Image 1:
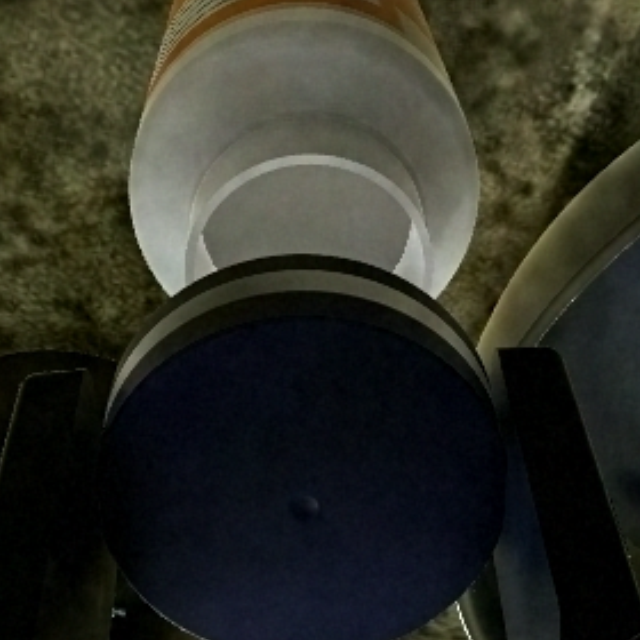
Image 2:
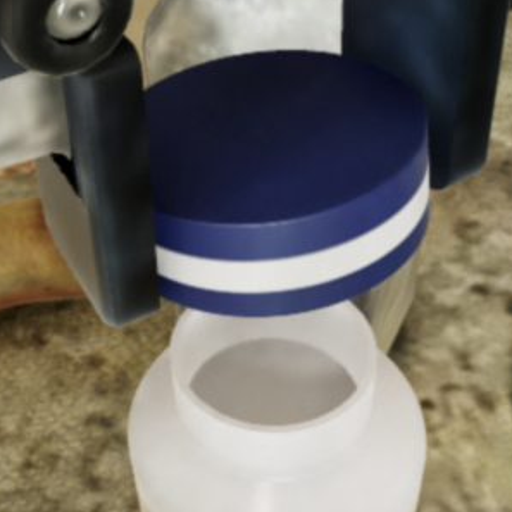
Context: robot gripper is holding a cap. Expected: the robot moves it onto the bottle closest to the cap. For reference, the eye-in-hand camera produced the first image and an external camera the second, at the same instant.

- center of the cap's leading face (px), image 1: (301, 435)
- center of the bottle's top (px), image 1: (309, 275)
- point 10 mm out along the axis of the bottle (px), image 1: (311, 315)
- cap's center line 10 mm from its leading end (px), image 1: (303, 488)
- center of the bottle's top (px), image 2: (270, 347)
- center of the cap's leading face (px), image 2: (264, 213)
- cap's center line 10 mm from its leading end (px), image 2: (258, 149)
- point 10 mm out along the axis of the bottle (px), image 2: (270, 305)
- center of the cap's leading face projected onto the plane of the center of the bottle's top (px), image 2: (267, 361)
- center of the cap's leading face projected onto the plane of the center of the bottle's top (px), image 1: (296, 290)
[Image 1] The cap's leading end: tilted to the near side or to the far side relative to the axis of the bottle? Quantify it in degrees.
6° to the far side
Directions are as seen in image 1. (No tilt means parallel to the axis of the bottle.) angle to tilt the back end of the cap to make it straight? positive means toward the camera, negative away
-6°
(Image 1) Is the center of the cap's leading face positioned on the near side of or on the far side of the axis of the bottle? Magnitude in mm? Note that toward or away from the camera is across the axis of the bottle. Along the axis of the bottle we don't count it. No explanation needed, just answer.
2.0 mm to the far side
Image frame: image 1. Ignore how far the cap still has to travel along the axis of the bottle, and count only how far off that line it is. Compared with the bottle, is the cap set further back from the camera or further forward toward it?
Further back
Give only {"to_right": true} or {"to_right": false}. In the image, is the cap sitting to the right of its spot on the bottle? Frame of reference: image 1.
{"to_right": false}
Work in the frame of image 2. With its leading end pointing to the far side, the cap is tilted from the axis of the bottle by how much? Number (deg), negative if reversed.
-5
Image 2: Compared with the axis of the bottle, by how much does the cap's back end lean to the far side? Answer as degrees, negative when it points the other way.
5
